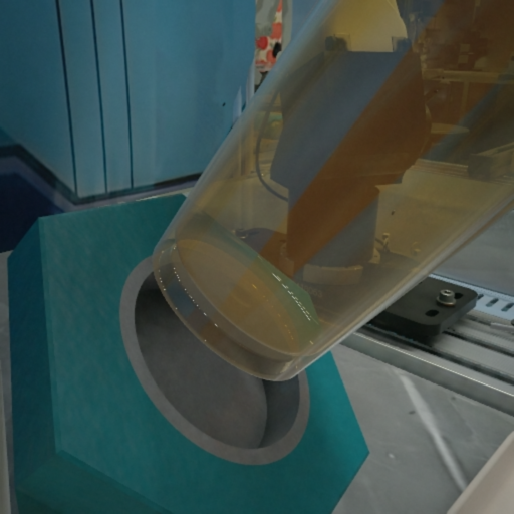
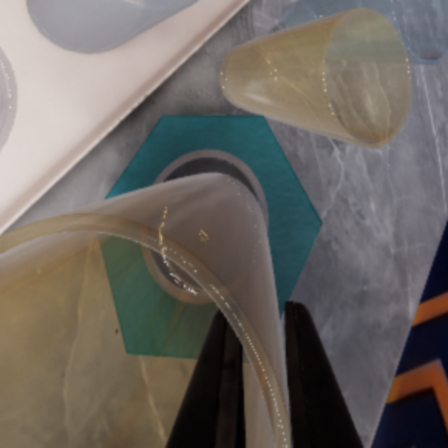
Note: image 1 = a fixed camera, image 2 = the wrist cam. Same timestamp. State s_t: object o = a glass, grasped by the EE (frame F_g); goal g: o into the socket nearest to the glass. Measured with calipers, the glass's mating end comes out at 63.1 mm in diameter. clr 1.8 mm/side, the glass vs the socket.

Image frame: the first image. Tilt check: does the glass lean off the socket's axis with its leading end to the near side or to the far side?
near side
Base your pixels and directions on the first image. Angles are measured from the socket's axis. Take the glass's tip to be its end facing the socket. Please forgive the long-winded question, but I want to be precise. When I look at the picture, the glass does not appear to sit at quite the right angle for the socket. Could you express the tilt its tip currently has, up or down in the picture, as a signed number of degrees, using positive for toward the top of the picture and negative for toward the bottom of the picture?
-6.6°
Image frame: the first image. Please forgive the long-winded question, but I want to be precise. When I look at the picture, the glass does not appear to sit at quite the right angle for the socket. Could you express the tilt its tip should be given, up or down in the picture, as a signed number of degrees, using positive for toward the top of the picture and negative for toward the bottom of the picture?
+6.6°
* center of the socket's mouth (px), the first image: (224, 347)
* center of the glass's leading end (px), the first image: (227, 307)
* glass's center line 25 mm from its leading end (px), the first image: (279, 252)
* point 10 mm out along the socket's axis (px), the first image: (244, 331)
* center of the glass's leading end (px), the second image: (211, 231)
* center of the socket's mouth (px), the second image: (203, 219)
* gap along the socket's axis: 10 mm
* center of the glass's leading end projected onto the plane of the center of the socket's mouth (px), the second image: (215, 230)
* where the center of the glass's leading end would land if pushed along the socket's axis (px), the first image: (209, 323)
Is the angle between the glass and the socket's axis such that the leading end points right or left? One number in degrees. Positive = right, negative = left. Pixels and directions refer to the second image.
-1.1
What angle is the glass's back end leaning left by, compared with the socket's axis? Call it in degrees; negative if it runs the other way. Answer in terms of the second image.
-1.1
